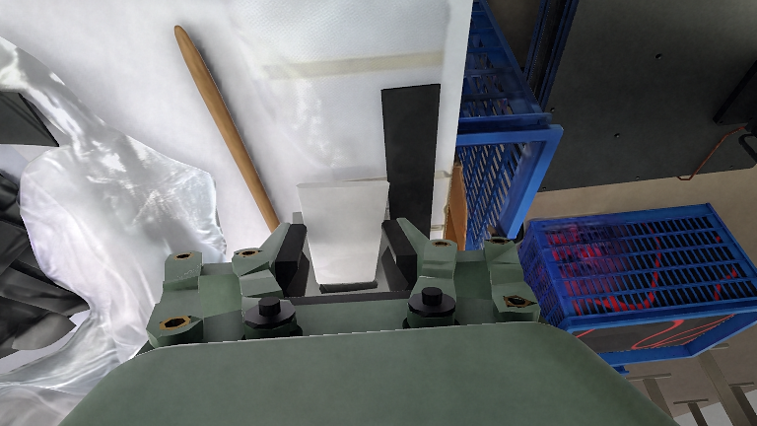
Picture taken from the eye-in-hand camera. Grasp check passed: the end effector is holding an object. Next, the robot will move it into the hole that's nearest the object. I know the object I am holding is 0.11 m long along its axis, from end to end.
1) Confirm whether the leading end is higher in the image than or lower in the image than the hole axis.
Higher

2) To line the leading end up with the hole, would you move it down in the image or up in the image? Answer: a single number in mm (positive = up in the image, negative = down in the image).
-2.3

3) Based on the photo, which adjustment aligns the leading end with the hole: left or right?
Right

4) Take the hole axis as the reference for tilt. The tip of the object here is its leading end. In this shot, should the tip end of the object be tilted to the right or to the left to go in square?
It should be tilted to the right.

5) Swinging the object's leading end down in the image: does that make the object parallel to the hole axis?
No

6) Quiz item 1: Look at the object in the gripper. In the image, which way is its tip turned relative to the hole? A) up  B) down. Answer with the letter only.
B
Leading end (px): (345, 280)
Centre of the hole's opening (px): (348, 286)
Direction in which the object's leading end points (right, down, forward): [-0.06, 0.48, 0.88]

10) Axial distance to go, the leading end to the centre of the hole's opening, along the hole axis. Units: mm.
Hard to tell when looking along the axis: roughly 0 to 17 mm. A look from the side would settle it.
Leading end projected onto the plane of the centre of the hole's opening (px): (346, 282)
